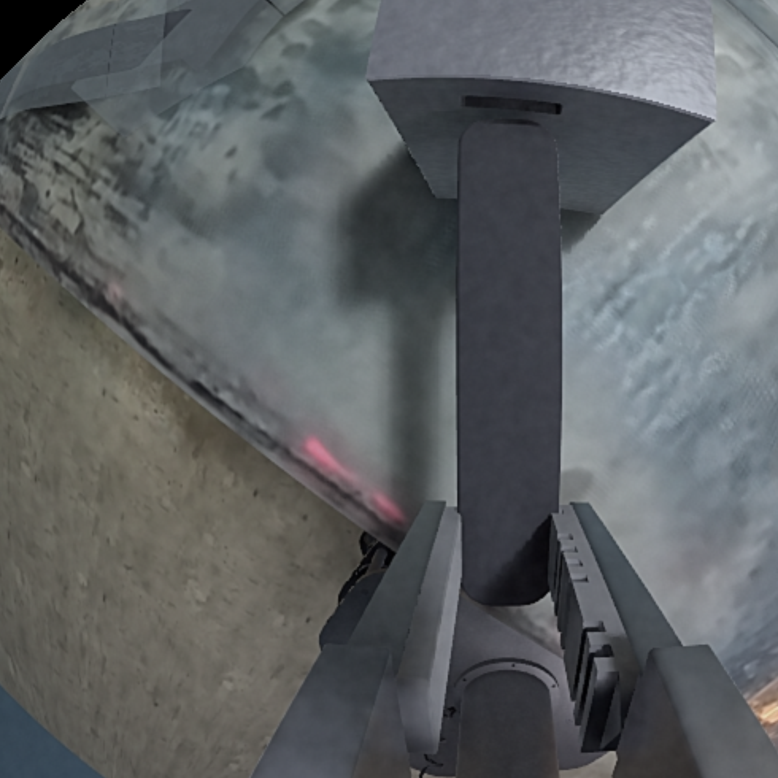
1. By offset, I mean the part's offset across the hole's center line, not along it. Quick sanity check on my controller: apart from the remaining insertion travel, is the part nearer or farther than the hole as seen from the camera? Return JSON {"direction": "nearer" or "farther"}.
{"direction": "farther"}
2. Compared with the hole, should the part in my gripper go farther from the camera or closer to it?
It should go closer to the camera.
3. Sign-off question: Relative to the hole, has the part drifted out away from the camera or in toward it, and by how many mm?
Out away from the camera, 2 mm
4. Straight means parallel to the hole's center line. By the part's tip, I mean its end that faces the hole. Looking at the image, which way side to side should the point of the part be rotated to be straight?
Right
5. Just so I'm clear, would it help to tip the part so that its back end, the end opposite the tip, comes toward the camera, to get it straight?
No
